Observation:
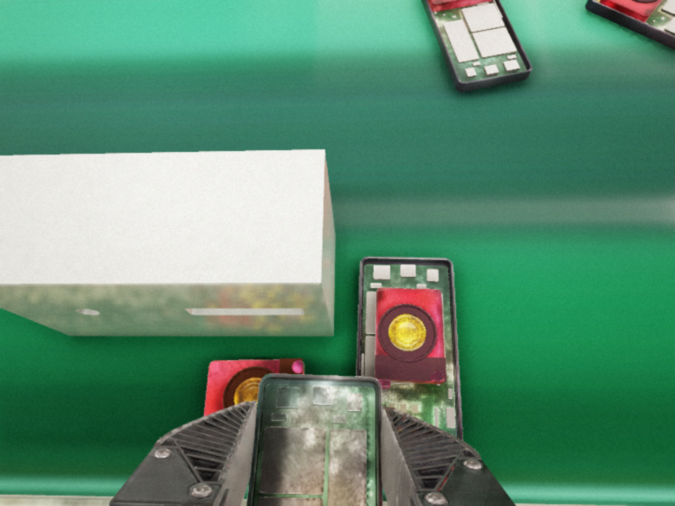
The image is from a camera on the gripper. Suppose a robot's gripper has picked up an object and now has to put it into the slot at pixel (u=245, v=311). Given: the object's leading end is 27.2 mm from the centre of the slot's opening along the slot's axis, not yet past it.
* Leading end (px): (321, 376)
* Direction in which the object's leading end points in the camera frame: [0.02, -0.89, 0.45]
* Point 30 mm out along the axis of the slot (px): (238, 382)
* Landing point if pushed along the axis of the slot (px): (322, 313)

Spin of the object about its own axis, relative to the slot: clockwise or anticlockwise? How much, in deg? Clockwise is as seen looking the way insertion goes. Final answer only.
6° clockwise

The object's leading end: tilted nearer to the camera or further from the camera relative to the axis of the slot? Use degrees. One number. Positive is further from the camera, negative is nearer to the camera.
3

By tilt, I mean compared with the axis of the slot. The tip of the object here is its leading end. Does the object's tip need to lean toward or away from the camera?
It needs to lean toward the camera.

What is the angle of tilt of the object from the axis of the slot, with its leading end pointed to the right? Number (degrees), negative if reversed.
1
